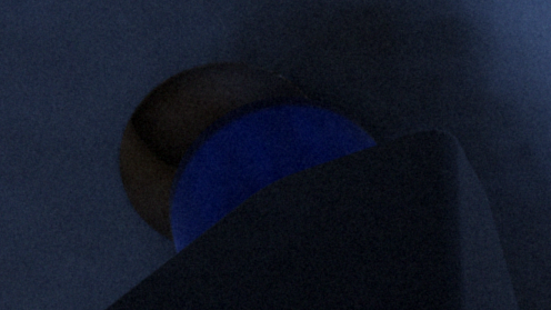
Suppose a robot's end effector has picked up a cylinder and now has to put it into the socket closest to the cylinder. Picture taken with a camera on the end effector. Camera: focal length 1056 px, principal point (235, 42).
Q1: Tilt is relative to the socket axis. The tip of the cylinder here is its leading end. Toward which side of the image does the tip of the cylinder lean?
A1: Left
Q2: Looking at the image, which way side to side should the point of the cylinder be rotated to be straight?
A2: Right
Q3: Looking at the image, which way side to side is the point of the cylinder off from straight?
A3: Left
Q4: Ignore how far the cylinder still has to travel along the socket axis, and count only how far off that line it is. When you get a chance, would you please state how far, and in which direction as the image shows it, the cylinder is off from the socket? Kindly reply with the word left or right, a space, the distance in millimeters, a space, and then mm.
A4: right 4 mm
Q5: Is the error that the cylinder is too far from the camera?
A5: No
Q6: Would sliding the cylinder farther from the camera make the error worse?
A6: No
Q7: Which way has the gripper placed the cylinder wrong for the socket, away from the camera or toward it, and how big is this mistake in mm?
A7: Toward the camera, 1 mm.
